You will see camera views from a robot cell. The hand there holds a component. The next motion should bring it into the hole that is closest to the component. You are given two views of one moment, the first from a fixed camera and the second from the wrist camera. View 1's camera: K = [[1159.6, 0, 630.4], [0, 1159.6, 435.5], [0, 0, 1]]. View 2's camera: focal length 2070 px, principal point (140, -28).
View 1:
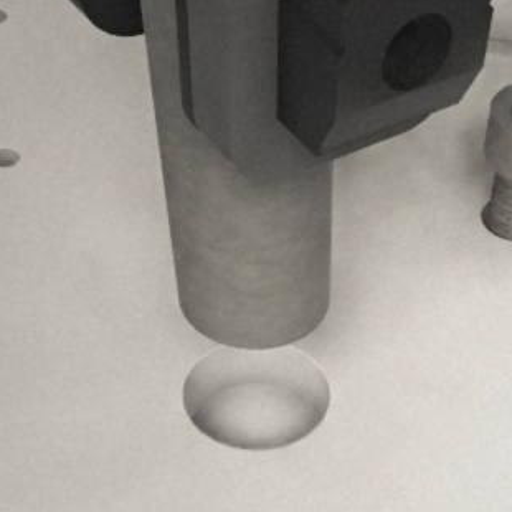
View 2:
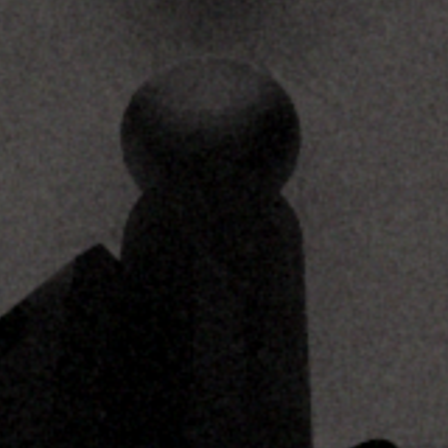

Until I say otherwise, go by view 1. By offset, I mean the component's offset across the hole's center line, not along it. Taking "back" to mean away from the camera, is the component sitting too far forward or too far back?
too far forward
